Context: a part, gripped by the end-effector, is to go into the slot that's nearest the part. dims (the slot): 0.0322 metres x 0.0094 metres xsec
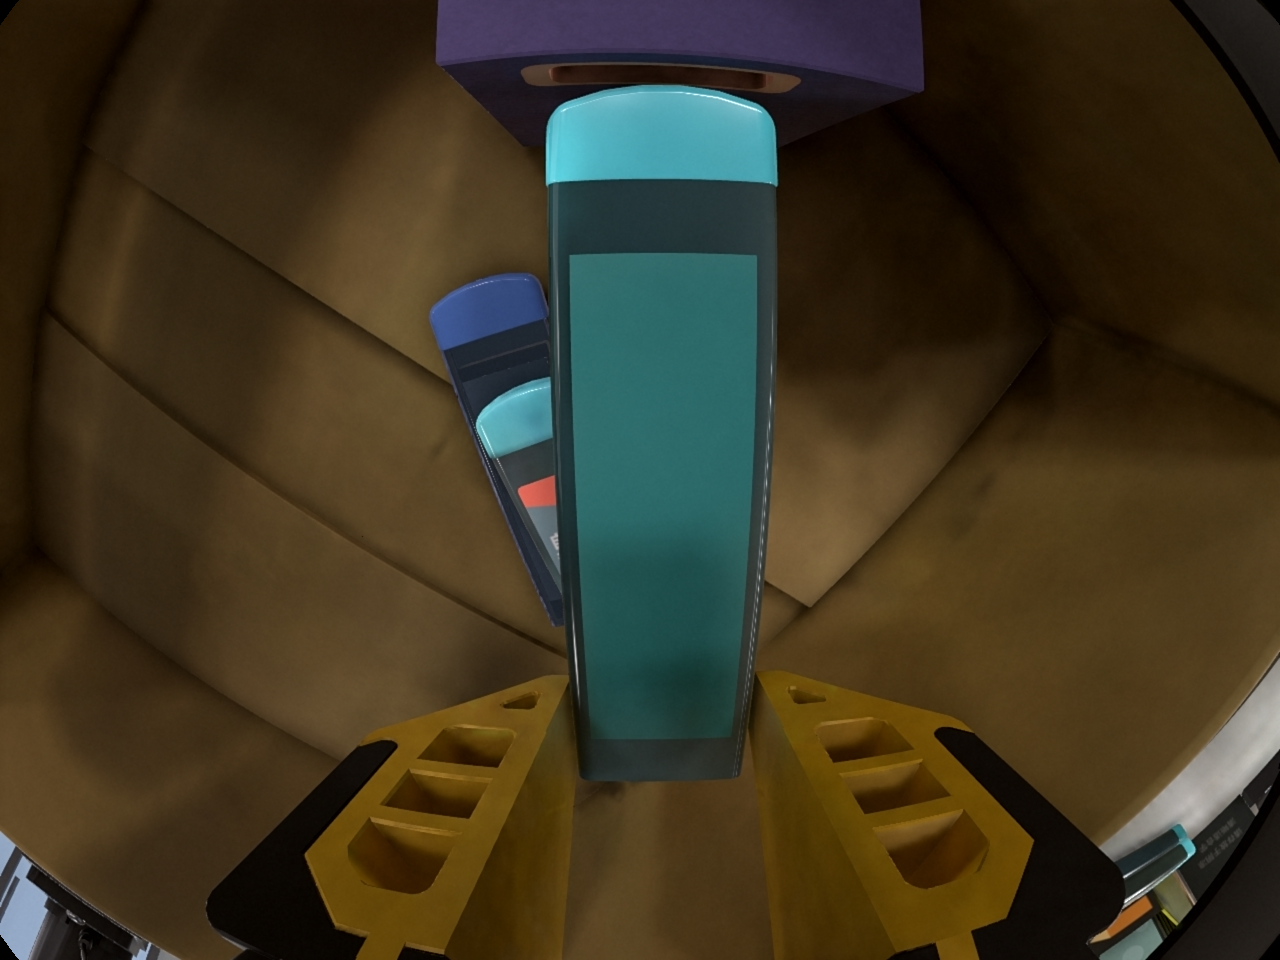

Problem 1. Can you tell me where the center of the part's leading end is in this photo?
x=660, y=92
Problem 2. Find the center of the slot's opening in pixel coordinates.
x=661, y=74
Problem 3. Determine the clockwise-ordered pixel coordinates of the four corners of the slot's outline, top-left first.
x=546, y=66, x=779, y=75, x=761, y=90, x=553, y=83
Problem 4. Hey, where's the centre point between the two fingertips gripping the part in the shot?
x=660, y=694
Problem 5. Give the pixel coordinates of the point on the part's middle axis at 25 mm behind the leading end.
x=662, y=257
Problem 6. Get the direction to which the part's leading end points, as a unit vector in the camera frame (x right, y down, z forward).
[-0.01, -0.96, -0.27]
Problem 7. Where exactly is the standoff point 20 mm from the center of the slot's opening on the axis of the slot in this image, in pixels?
x=661, y=201
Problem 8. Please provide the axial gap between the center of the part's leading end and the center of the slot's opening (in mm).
4 mm
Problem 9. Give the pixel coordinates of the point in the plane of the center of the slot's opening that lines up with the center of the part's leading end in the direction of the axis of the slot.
x=660, y=69
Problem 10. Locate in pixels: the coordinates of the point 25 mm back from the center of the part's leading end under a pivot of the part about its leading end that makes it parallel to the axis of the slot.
x=659, y=259
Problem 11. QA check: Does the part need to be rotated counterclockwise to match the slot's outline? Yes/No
No
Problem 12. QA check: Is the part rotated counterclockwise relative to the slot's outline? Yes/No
Yes
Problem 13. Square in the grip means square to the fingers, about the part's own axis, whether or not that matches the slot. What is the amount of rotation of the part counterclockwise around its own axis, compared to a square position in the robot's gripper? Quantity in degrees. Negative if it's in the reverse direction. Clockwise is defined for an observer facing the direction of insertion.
-1
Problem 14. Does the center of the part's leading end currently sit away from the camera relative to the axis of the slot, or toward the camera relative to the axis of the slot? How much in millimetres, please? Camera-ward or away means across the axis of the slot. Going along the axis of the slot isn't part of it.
Toward, 3 mm
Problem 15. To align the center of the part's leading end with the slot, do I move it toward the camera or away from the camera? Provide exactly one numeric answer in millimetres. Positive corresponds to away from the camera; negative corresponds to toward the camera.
3
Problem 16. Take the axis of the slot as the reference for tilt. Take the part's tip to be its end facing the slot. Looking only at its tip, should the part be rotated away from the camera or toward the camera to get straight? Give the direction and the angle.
Toward the camera, 10°
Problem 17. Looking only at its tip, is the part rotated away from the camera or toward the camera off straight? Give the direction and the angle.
Away from the camera, 10°
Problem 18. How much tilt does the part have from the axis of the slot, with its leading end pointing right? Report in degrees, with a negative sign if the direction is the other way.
-1
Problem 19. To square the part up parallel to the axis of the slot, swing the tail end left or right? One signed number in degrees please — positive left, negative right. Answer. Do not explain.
1
